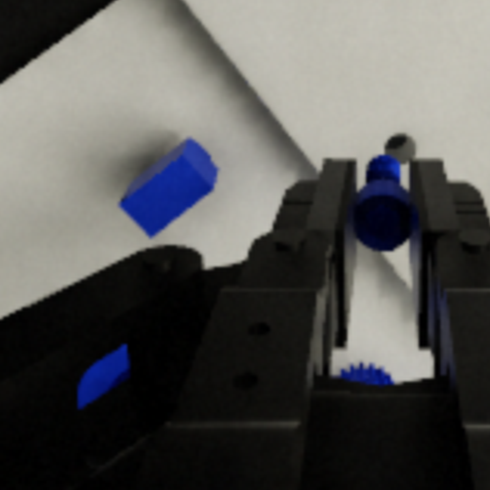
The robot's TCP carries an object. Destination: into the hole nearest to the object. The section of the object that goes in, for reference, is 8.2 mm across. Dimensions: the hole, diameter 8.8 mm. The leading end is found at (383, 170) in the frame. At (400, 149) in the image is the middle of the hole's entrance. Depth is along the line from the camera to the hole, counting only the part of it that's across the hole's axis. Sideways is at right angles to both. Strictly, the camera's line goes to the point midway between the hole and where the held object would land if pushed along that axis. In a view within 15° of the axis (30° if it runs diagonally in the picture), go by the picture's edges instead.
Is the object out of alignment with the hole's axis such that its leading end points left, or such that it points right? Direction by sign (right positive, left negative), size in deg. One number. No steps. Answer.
8
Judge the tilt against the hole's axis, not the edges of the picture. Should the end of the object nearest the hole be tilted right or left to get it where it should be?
left
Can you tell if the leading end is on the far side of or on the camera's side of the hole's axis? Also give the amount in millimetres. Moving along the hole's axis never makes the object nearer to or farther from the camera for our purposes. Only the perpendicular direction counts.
camera's side, 8 mm
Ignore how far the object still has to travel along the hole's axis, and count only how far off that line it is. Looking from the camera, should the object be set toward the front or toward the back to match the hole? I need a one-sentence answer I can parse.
It should be set toward the back.
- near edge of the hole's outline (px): (394, 135)
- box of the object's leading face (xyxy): [366, 154, 400, 186]
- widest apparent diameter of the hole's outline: 32 px
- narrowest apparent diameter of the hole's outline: 30 px
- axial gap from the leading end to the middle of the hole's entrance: 29 mm
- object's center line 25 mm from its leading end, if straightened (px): (399, 212)
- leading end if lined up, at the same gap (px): (419, 188)
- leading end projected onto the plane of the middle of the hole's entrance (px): (369, 133)
